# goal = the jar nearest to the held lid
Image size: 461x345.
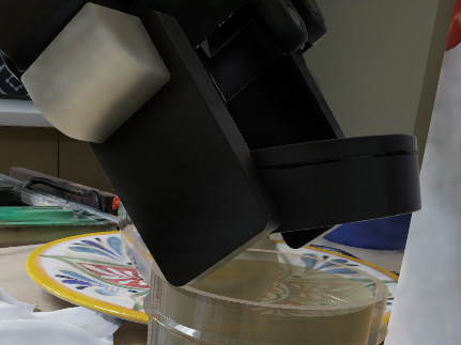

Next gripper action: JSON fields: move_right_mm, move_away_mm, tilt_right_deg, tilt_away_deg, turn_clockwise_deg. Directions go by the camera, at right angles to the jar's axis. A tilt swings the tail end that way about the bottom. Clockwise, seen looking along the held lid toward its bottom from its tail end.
{"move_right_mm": -1.8, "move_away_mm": -3.9, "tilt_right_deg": 13, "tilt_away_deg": -8, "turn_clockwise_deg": 0}
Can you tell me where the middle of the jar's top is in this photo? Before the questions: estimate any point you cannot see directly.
(268, 274)
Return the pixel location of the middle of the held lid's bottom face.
(284, 226)
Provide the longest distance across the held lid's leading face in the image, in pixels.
268
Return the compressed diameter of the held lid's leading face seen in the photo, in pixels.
9
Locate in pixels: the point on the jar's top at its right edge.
(389, 287)
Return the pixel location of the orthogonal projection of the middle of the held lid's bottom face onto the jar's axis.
(274, 229)
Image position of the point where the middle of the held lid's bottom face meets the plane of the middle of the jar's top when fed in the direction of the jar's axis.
(278, 270)
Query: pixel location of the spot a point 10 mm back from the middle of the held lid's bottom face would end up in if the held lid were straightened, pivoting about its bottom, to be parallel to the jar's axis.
(291, 173)
